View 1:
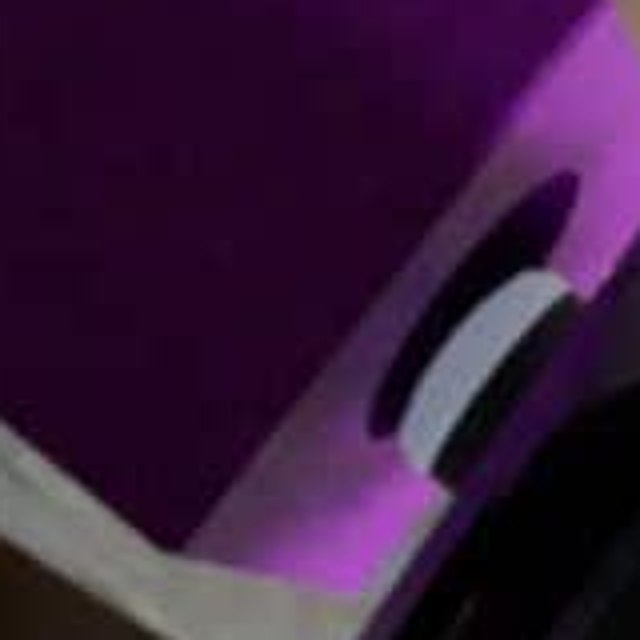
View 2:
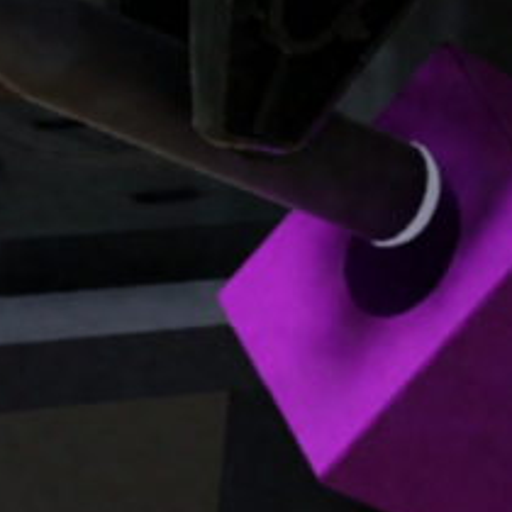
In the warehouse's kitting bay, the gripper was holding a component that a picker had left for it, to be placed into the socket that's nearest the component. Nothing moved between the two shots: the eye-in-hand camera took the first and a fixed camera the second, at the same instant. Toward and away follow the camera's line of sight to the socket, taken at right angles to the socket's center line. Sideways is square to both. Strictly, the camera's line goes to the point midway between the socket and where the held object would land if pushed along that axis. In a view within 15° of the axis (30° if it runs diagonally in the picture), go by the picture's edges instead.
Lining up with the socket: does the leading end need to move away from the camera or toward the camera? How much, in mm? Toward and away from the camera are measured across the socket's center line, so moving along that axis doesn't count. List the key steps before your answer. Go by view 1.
View 1: leading end at (451, 344), socket at (475, 305)
View 2: leading end at (411, 200), socket at (401, 244)
Let g be the gap along the axis, d the offset away from view 1's camera, and s the offset downward in view 1
s ≈ 2.5 mm
In view 1 it looks 0.3 mm out along the axis: 0.98 g + 0.22 d = 0.3
In view 2 it looks -5.2 mm across the axis (down is positive): 0.93 d - 0.37 s = -5.2
Solving: g = 1.3 mm, d = -4.6 mm
Answer: 4.6 mm away

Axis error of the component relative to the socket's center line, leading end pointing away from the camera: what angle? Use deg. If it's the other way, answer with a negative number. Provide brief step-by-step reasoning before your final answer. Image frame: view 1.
Leading end at (451, 344)
10 mm back along its center line: (595, 455)
If it were straight, that would be at (594, 454)
The difference has a component of 2.0 px away from the camera
At about 2.85 px/mm, that's 2.0 / 2.85 = 0.7 mm
Its rear end leans asin(0.7 / 10) = 4° that way, so its leading end points toward the camera
Answer: -4
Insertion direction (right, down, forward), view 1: [-0.80, -0.57, 0.20]
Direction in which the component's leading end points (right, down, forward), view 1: [-0.80, -0.59, 0.13]
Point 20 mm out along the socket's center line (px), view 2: (289, 185)
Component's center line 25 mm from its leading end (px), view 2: (260, 136)
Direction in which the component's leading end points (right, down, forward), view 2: [0.70, 0.28, 0.66]
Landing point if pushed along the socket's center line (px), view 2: (418, 204)
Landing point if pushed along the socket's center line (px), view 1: (433, 330)

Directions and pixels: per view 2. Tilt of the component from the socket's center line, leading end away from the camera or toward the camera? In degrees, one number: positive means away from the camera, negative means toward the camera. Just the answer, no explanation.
-1
